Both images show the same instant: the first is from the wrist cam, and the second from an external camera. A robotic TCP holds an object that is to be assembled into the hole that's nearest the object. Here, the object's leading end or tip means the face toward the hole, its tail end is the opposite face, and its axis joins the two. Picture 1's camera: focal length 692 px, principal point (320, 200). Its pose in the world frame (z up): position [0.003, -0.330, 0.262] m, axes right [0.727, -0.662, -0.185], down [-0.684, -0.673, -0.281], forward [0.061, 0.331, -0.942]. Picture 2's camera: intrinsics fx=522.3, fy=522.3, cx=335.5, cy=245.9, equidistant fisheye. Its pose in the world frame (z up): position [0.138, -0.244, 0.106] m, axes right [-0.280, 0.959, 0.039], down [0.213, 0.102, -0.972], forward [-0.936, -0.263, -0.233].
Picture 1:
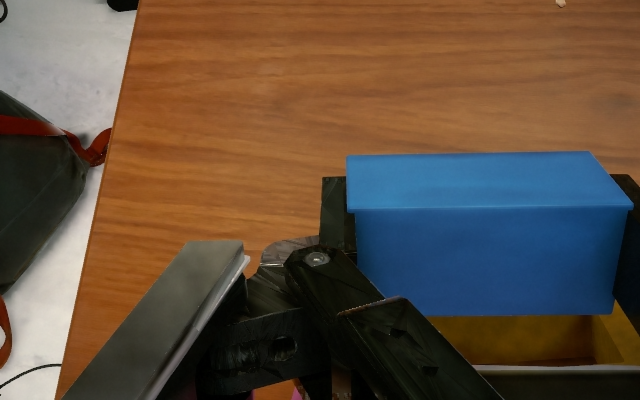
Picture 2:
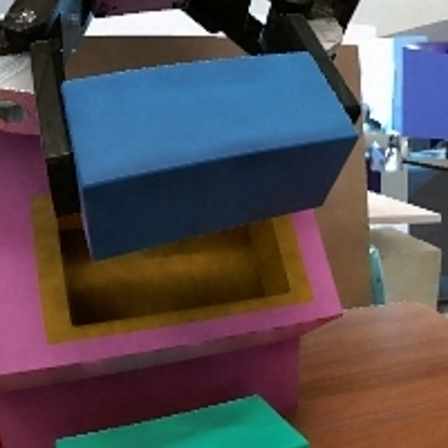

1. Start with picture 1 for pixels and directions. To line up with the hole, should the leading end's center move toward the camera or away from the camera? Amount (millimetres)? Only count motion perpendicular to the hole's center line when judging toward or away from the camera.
away, 9.8 mm
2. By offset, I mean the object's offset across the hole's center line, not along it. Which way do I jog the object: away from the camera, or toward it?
away
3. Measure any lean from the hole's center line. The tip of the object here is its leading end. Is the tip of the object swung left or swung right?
It's swung left.
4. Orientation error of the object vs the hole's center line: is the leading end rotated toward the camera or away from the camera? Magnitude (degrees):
away, 10°
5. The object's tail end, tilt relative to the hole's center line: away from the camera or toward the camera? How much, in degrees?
toward, 10°
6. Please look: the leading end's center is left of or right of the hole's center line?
left
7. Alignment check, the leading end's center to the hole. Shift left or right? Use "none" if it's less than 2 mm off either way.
none
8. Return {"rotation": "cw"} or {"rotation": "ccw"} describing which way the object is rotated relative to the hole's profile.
{"rotation": "ccw"}
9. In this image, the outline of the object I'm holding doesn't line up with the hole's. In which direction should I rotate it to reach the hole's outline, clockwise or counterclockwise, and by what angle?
Clockwise, 5°.
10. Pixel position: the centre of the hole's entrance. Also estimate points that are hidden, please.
(480, 339)
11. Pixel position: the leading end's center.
(469, 282)
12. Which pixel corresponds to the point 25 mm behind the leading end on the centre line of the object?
(477, 190)
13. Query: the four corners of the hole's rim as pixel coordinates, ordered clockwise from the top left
(365, 320), (591, 301), (625, 362), (357, 381)
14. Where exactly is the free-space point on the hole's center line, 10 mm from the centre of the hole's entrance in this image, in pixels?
(477, 305)
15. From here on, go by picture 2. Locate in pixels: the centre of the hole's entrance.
(176, 251)
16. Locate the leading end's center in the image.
(196, 185)
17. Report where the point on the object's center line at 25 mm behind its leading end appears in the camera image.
(209, 116)
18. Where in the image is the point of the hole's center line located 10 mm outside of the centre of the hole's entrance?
(185, 238)
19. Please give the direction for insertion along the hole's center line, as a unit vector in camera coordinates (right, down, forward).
[-0.50, 0.36, 0.79]
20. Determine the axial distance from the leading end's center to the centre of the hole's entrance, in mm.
21.0 mm
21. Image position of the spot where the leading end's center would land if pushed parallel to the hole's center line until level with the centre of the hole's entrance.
(176, 219)
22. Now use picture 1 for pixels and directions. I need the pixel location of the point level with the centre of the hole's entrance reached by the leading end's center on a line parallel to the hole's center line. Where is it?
(477, 358)
